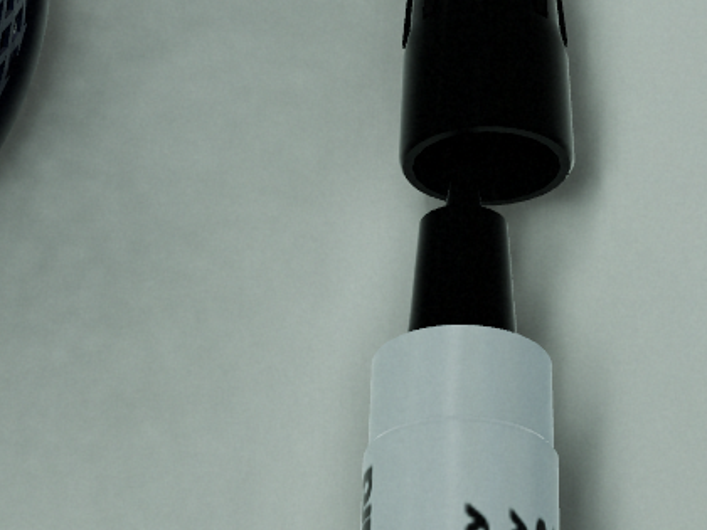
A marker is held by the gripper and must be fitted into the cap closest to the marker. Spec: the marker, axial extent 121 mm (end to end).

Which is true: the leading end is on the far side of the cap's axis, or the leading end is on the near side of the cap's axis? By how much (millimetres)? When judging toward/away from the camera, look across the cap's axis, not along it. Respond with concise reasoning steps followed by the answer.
Leading end at (463, 169), cap at (486, 167)
Gap along the axis ≈ 1.5 mm
Pushed straight in, it lands at (463, 155)
Its miss has a component of 12.6 px to the near side
Scale that way ≈ 5.21 px/mm
Offset = 12.6 / 5.21 = 2.4 mm
Answer: Near side, 2.4 mm
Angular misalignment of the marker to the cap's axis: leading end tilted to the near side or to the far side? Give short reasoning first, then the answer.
If it were straight, the marker would be seen about 62° from end-on
It's seen about 58° from end-on
Its tail end leans 62 - 58 = 4° to the near side, so its leading end points to the far side
Answer: Far side
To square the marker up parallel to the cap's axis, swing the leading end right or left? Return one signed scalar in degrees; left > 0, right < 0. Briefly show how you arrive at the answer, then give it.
Leading end at (463, 169)
30 mm back along its center line: (460, 472)
If it were straight, that would be at (467, 480)
The difference has a component of 6.0 px left
At about 11.76 px/mm, that's 6.0 / 11.76 = 0.5 mm
Its tail end leans asin(0.5 / 30) = 1° that way, so its leading end points right
Answer: 1
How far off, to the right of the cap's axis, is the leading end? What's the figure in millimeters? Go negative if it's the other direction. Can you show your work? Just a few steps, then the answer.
Leading end at (463, 169), cap at (486, 167)
Gap along the axis ≈ 1.5 mm
Pushed straight in, it lands at (463, 155)
Its miss has a component of 22.4 px left
Scale that way ≈ 10.95 px/mm
Offset = 22.4 / 10.95 = 2.0 mm
Answer: -2.0
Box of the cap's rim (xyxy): [413, 131, 559, 201]
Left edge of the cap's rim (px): (412, 168)
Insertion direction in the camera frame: [0.00, -0.91, 0.40]
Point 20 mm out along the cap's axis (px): (489, 367)
